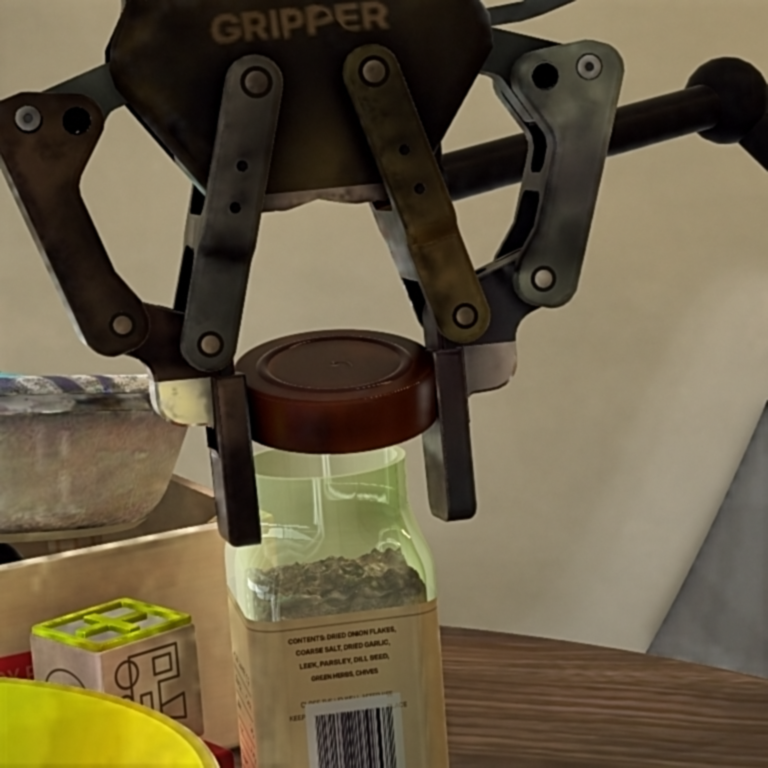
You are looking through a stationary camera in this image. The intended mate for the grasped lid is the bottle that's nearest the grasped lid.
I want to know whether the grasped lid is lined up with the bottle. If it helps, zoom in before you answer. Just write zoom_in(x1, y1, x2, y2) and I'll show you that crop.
zoom_in(150, 250, 490, 590)
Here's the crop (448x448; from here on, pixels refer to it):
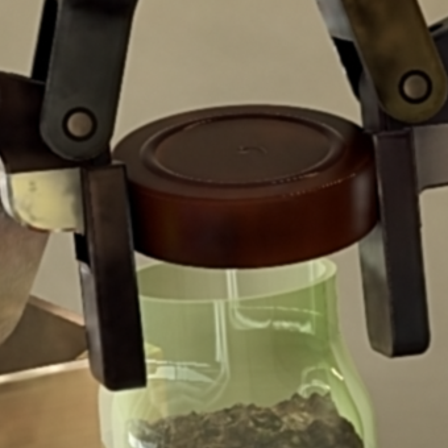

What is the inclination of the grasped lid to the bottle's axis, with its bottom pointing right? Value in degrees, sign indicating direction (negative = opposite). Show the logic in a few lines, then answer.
Bottom at [246, 217]
10 mm back along its center line: [243, 161]
If it were straight, that would be at [241, 158]
The difference has a component of 1.1 px right
At about 5.99 px/mm, that's 1.1 / 5.99 = 0.2 mm
Its back end leans asin(0.2 / 10) = 1° that way, so its bottom points left
So: -1

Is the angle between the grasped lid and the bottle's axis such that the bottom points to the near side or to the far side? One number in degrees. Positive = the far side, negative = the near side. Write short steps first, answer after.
If it were straight, the grasped lid would be seen about 78° from end-on
It's seen about 68° from end-on
Its back end leans 78 - 68 = 10° to the near side, so its bottom points to the far side
So: 10

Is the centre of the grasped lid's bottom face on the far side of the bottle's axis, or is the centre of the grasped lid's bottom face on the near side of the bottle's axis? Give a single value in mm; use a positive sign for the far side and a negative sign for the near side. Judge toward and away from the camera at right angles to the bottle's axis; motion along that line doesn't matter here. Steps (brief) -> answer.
Bottom at [246, 217], bottle at [224, 275]
Gap along the axis ≈ 11.3 mm
Pushed straight on, it lands at [251, 283]
Its miss has a component of 9.3 px to the near side
Scale that way ≈ 1.32 px/mm
Offset = 9.3 / 1.32 = 7.0 mm
So: -7.0

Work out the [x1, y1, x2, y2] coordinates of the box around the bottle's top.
[112, 250, 336, 302]

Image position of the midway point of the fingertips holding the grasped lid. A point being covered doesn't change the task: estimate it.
[261, 375]

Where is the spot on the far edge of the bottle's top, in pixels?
[222, 251]

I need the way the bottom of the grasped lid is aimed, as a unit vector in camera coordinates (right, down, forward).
[0.04, 0.93, 0.37]

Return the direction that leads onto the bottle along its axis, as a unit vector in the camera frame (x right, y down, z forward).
[0.07, 0.98, 0.20]

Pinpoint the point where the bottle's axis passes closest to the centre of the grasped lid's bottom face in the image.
[219, 210]
